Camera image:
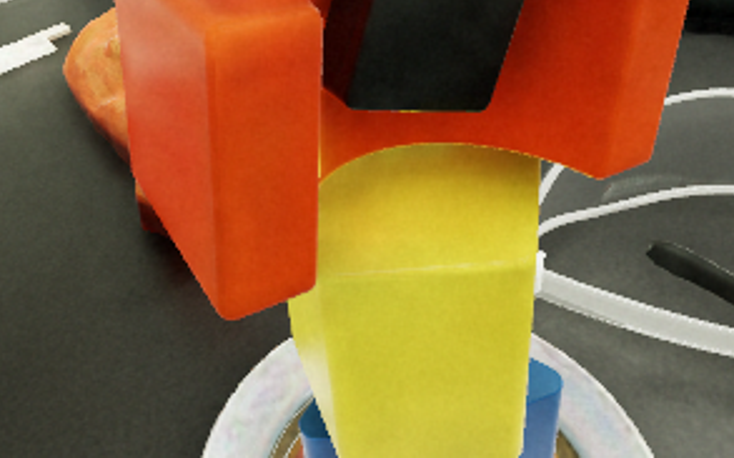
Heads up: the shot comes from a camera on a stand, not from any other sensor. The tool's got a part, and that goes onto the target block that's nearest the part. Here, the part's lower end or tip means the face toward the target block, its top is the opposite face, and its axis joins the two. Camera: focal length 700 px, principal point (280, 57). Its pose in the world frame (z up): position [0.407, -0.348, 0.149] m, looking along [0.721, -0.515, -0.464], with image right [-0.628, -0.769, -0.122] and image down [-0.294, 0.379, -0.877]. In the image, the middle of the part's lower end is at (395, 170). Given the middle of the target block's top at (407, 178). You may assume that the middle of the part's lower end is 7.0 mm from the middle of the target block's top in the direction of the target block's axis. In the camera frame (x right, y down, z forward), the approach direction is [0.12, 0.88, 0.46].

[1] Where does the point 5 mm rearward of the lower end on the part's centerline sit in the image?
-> (397, 135)
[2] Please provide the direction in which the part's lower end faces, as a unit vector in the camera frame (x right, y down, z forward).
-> [0.00, 0.92, 0.40]
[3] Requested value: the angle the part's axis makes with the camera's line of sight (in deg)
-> 58 degrees
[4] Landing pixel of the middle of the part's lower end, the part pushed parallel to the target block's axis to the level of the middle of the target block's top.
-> (397, 212)
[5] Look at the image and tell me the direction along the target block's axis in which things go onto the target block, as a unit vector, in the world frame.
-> [0.00, 0.00, -1.00]
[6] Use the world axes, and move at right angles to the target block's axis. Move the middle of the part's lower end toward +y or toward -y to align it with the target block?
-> -y
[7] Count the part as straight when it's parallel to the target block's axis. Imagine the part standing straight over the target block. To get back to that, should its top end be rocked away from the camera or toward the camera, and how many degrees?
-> Toward the camera, 5 degrees.
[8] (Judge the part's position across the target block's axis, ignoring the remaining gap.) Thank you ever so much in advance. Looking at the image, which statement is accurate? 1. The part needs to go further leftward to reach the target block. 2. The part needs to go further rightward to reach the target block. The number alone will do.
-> 2
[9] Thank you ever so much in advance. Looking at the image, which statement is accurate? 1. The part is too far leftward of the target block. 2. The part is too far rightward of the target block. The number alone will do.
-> 1
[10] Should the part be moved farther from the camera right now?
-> Yes
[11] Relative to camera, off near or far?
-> Near
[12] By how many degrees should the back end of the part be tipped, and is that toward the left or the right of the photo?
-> 6°, toward the left.
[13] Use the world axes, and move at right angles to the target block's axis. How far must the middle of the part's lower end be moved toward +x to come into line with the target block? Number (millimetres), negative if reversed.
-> 3.8
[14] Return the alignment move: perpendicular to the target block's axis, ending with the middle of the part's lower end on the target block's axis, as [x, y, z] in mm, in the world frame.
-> [3.8, -6.2, 0.0]
